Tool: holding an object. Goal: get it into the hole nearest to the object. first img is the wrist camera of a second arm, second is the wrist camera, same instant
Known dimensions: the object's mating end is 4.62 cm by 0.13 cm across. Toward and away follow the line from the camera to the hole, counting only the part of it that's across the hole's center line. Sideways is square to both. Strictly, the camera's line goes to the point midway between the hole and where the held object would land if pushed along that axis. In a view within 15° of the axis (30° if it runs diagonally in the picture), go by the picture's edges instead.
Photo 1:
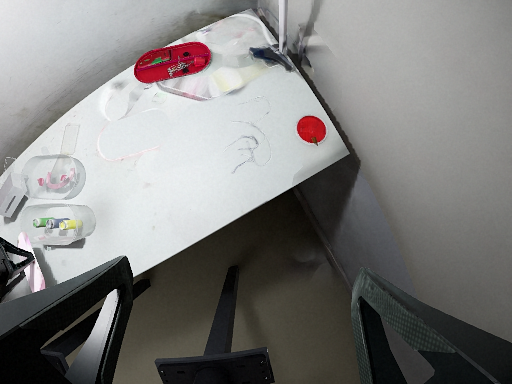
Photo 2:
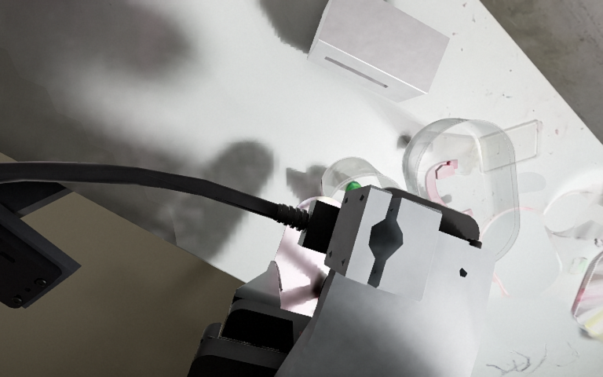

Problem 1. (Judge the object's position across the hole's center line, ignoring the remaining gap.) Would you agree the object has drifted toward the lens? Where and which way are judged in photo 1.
Yes
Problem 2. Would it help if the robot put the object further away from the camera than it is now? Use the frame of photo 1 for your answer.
Yes
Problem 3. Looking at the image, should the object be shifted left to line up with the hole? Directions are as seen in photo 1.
Yes
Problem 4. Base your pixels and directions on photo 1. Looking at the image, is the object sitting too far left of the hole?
No
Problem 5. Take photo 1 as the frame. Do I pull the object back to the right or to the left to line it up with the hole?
left
